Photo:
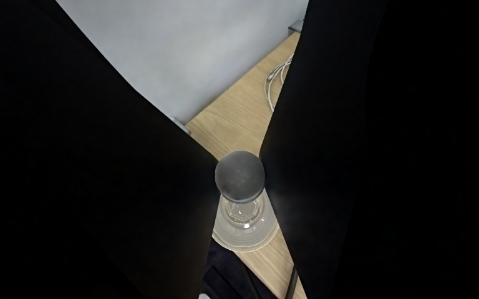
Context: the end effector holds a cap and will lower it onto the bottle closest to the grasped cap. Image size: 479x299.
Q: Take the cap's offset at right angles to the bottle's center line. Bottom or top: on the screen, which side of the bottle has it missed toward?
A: top
